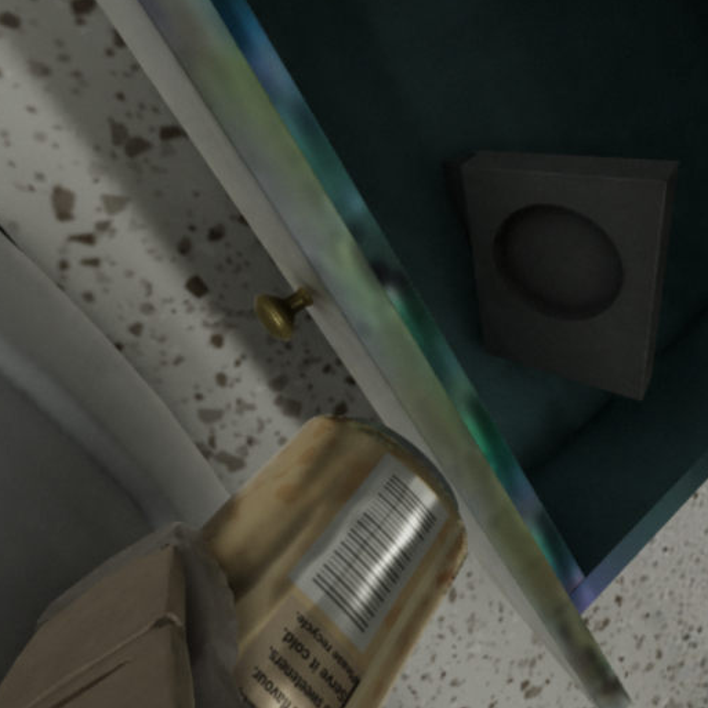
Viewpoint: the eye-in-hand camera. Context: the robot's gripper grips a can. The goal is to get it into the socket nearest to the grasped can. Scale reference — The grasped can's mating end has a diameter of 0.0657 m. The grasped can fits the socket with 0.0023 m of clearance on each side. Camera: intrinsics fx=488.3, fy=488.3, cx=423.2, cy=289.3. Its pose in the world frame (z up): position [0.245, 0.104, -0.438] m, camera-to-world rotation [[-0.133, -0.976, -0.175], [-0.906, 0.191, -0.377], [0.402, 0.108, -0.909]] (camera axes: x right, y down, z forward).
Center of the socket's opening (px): (553, 265)
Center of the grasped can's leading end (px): (396, 471)
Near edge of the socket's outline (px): (589, 218)
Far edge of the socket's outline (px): (524, 304)
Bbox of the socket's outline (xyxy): [493, 204, 623, 320]
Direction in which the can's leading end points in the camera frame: [0.56, -0.54, 0.63]
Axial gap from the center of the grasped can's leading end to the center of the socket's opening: 139.8 mm
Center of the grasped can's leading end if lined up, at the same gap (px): (395, 476)
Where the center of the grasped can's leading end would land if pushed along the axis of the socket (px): (556, 259)
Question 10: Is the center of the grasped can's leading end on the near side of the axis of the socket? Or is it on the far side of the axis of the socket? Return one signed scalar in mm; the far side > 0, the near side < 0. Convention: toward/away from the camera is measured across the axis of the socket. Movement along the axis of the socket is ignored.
-4.3
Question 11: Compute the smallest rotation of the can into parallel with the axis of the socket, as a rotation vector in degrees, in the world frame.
[0, 0, 0]
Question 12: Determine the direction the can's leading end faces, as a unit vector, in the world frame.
[0.34, -0.85, -0.41]
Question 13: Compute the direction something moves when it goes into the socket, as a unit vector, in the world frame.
[0.35, -0.84, -0.41]
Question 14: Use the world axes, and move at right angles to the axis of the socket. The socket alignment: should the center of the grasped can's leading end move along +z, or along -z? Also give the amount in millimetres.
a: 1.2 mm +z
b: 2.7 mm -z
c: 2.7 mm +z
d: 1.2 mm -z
b
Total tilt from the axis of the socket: 0°
